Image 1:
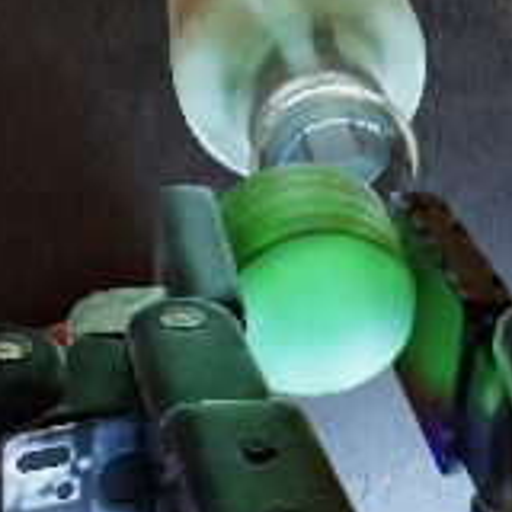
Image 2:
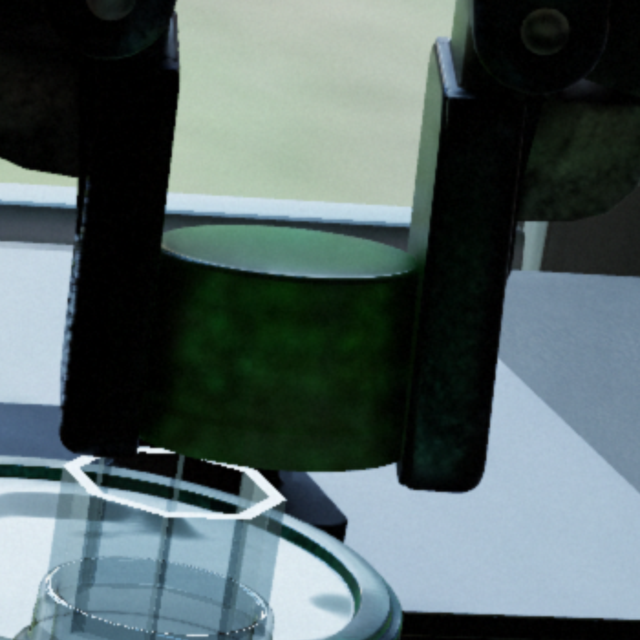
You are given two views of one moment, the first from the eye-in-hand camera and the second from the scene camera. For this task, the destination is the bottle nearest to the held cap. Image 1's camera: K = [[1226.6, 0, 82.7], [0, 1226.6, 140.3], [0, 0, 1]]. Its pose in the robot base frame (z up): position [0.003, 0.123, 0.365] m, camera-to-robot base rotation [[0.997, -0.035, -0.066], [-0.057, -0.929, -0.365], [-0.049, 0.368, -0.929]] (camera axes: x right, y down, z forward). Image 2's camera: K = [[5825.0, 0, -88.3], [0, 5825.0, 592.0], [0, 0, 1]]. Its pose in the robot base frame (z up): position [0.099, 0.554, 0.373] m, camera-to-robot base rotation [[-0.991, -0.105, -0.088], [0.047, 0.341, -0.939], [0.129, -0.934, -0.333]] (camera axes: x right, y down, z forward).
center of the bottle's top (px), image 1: (351, 213)
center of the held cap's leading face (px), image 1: (295, 242)
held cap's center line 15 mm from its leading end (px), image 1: (313, 304)
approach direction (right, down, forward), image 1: [0.05, -0.37, 0.93]
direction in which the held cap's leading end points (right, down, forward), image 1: [0.00, -0.45, 0.89]
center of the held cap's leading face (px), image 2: (269, 439)
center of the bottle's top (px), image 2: (175, 482)
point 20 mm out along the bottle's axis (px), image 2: (206, 275)
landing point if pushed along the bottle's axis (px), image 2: (262, 485)
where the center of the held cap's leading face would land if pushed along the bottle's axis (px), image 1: (291, 228)
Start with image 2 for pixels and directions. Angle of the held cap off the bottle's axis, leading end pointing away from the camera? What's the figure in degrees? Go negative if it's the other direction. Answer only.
-5.1
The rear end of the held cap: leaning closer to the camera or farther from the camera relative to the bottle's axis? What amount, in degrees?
farther, 5.1 deg
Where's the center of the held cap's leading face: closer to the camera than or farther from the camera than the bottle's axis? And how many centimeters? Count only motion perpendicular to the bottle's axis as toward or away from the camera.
farther, 0.3 cm
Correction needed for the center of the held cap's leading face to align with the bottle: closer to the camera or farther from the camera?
closer
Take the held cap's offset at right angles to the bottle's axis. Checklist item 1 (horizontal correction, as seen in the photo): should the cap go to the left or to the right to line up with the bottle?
Left
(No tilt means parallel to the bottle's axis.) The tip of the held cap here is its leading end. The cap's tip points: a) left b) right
b
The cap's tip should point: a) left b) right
a
